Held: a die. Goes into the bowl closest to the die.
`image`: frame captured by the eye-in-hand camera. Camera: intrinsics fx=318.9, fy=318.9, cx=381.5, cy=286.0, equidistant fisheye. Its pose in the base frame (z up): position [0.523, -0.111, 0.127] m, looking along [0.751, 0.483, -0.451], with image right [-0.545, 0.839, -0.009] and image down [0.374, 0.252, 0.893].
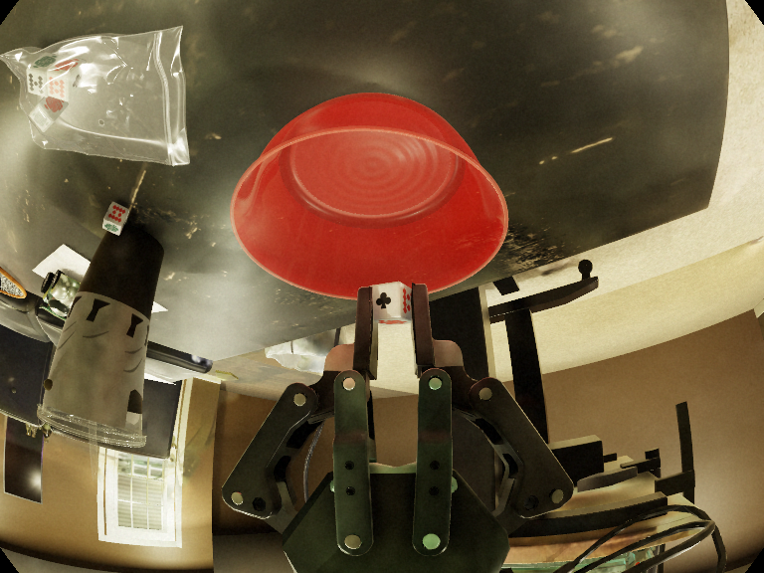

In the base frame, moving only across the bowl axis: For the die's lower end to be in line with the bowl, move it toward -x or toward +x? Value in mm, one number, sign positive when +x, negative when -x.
-7.2

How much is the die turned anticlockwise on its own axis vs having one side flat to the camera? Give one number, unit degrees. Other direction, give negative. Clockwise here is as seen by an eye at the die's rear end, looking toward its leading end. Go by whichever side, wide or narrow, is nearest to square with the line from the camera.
27

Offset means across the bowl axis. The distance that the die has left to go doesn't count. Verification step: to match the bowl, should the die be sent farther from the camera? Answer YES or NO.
NO

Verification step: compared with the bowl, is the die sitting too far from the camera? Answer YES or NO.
YES

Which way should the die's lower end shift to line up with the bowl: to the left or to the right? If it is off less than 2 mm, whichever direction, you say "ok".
Left

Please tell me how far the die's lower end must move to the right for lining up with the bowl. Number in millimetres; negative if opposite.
-10.7

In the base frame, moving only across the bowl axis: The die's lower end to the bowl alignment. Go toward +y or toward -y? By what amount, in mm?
17.3 mm -y

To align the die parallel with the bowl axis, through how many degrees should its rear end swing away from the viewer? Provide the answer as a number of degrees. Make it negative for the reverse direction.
-10

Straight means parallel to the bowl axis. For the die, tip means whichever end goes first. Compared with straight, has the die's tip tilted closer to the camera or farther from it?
Closer to the camera.

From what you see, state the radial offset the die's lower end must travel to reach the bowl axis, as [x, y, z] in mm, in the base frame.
[-7.2, -17.3, 0.0]

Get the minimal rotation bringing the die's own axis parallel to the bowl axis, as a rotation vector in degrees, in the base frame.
[6, -8, 0]

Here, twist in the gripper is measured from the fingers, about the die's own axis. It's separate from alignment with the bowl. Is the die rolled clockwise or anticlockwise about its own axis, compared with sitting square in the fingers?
Anticlockwise

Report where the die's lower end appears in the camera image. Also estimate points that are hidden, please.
(391, 287)

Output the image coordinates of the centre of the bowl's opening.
(367, 243)

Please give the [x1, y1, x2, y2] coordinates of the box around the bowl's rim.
[233, 132, 504, 299]

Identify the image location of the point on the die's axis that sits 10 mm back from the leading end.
(391, 309)

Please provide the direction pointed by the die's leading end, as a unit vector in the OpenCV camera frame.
[0.00, -0.96, 0.28]

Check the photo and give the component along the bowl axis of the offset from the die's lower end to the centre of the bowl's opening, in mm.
13.1

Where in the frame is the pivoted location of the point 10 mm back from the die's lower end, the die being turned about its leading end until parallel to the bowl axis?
(391, 307)

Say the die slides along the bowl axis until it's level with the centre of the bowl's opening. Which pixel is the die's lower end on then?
(391, 262)
